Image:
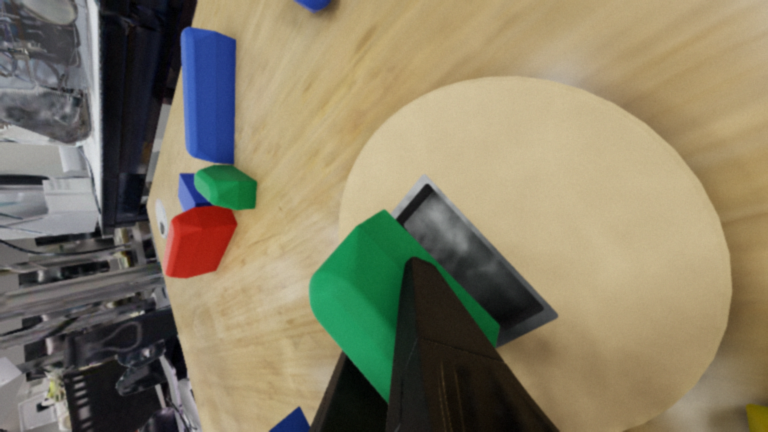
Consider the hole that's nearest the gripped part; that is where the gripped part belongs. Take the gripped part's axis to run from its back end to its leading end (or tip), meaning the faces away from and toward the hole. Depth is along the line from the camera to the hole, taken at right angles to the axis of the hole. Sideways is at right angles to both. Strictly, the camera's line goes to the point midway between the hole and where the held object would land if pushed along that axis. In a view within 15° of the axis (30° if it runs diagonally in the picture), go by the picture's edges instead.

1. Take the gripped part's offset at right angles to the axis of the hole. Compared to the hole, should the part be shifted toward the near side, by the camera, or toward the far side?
Toward the near side, 14.1 mm.
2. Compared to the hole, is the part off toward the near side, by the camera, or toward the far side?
Toward the far side, 14.1 mm.
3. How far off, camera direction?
14.1 mm too far from the camera.
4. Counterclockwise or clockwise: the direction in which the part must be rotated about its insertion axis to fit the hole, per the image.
counterclockwise
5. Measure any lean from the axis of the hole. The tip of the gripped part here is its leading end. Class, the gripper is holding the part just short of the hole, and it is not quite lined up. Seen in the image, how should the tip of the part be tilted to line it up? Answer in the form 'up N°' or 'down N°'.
down 13°
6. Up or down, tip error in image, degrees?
Up 13°
